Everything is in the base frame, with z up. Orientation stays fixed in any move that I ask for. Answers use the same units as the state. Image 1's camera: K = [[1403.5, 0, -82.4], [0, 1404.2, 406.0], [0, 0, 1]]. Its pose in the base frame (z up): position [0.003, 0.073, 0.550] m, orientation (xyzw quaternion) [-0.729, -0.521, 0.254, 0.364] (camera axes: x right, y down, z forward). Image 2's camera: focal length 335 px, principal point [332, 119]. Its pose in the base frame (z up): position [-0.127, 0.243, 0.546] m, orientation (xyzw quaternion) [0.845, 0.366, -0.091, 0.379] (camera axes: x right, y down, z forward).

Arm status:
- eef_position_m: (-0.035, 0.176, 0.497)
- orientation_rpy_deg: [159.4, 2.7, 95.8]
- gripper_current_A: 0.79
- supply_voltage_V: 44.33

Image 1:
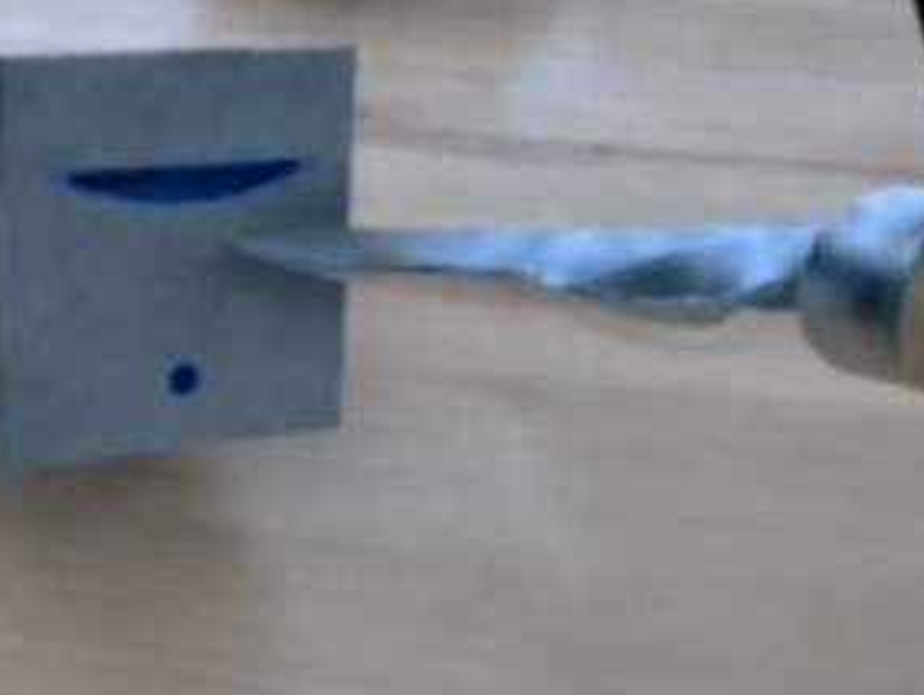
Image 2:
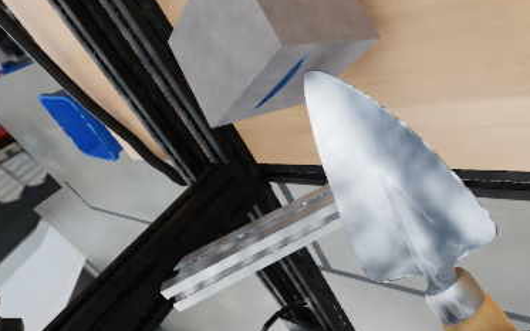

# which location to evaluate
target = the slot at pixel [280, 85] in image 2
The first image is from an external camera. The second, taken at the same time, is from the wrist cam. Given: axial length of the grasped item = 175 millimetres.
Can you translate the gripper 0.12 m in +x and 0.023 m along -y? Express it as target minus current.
(0.120, -0.023, 0.000)
